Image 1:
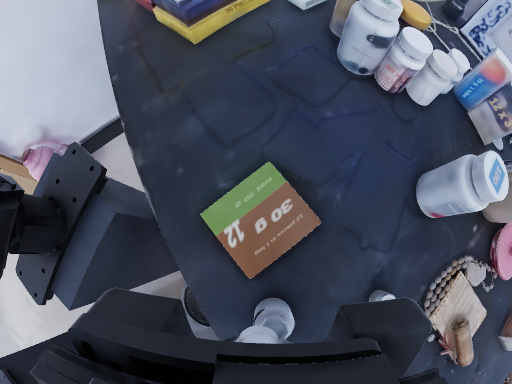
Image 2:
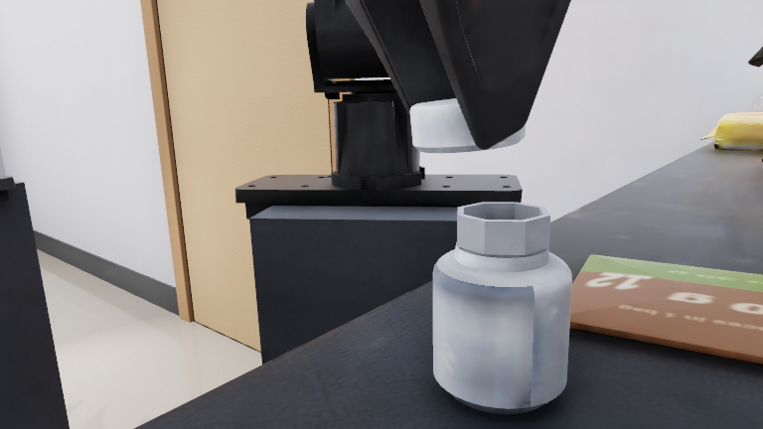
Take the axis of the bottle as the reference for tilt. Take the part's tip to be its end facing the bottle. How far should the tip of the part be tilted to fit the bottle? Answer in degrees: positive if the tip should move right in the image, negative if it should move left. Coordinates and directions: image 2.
-4°
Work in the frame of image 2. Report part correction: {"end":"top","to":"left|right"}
{"end":"top","to":"right"}
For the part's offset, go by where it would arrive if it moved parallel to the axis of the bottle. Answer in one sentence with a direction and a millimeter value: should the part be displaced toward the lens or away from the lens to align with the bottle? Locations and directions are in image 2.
It should be displaced 8.9 mm toward the lens.
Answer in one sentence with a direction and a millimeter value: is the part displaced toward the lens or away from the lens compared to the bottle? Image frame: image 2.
It is displaced 8.9 mm away from the lens.
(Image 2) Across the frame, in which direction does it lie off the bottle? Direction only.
left
